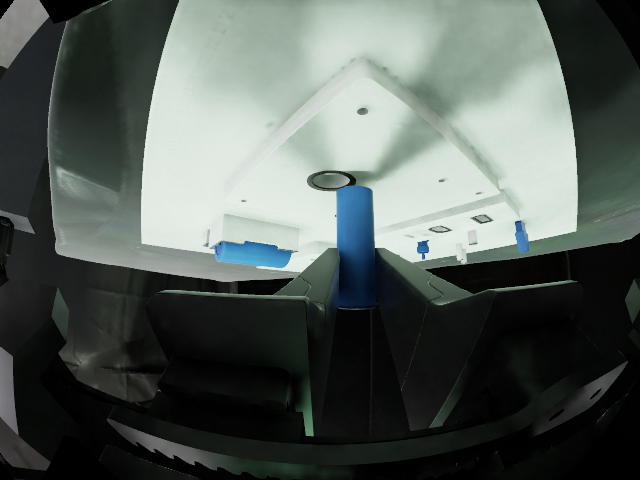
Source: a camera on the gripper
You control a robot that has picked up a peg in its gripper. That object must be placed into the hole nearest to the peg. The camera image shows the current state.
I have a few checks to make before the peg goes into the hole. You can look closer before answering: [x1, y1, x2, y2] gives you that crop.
[280, 130, 500, 350]
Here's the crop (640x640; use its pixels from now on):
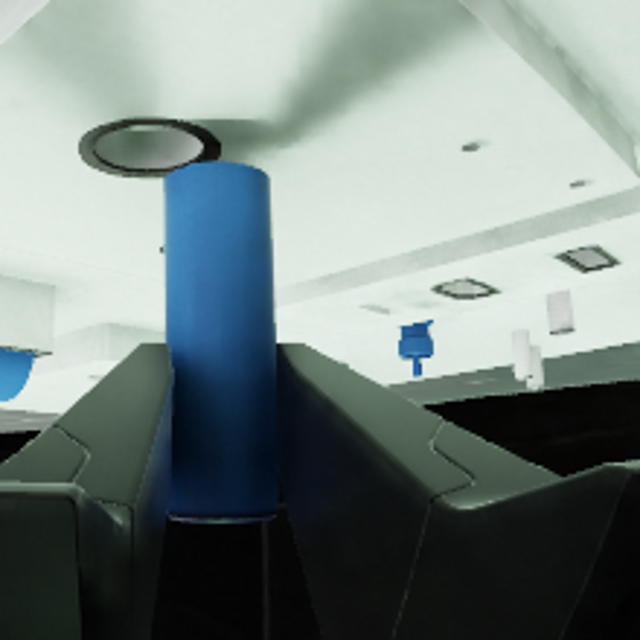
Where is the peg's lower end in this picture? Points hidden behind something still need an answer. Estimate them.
(216, 178)
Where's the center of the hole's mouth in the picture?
(148, 150)
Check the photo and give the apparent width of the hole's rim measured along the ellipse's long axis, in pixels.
111
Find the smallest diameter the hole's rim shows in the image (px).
47
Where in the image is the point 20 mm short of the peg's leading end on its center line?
(220, 311)
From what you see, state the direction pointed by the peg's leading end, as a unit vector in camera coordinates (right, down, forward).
[0.00, -0.99, 0.15]
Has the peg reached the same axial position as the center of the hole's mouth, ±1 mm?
no
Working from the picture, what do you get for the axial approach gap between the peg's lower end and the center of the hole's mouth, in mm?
6
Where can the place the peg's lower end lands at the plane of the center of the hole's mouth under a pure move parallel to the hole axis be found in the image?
(214, 141)
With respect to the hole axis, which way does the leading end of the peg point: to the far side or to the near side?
near side
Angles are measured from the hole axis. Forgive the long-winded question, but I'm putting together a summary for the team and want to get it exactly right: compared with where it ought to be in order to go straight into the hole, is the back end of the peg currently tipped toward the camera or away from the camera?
Away
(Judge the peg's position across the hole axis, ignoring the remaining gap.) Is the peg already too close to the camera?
Yes
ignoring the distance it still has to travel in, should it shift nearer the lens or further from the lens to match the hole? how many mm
further from the lens, 3 mm
